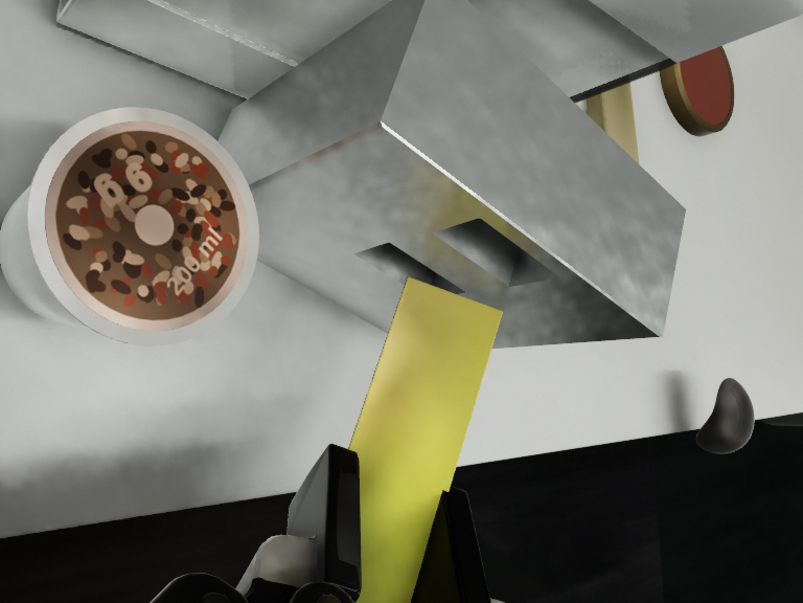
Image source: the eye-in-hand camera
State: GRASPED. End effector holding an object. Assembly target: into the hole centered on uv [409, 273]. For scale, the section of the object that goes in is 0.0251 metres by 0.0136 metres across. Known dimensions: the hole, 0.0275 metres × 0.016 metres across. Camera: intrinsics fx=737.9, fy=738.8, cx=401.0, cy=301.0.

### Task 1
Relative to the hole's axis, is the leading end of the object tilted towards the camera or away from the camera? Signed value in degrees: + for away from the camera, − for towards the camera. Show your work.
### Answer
If it were straight, the object would be seen about 68° from end-on
It's seen about 74° from end-on
Its tail end leans 74 - 68 = 6° away from the camera, so its leading end points towards the camera
Final answer: -6
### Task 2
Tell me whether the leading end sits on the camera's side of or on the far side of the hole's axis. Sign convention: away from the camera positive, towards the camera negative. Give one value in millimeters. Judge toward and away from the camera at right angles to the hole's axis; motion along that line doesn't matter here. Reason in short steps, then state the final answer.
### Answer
Leading end at (452, 296), hole at (409, 273)
Gap along the axis ≈ 4.6 mm
Pushed straight in, it lands at (457, 280)
Its miss has a component of 7.3 px towards the camera
Scale that way ≈ 1.54 px/mm
Offset = 7.3 / 1.54 = 4.7 mm
Final answer: -4.7
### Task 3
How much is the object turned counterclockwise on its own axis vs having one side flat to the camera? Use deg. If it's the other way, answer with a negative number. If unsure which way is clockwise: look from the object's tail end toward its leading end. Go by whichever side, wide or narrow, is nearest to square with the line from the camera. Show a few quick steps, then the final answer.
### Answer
Across its leading end, its midline runs from (405, 279) to (499, 313)
Square to the camera, that would run from (404, 281) to (501, 312)
So it's rolled about 7° clockwise
Final answer: -7
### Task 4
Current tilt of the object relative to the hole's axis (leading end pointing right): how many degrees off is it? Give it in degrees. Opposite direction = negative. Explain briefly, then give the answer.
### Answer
Leading end at (452, 296)
50 mm back along its center line: (387, 495)
If it were straight, that would be at (393, 496)
The difference has a component of 5.2 px left
At about 4.42 px/mm, that's 5.2 / 4.42 = 1.2 mm
Its tail end leans asin(1.2 / 50) = 1° that way, so its leading end points right
Final answer: 1
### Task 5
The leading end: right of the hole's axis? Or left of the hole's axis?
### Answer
Right
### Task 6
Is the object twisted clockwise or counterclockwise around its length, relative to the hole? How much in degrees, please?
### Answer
Counterclockwise, 31°
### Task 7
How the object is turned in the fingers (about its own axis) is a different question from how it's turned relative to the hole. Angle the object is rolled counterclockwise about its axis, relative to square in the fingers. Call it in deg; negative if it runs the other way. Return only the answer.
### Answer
15
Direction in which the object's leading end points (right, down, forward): [0.32, -0.91, 0.26]
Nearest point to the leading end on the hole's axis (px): (404, 289)
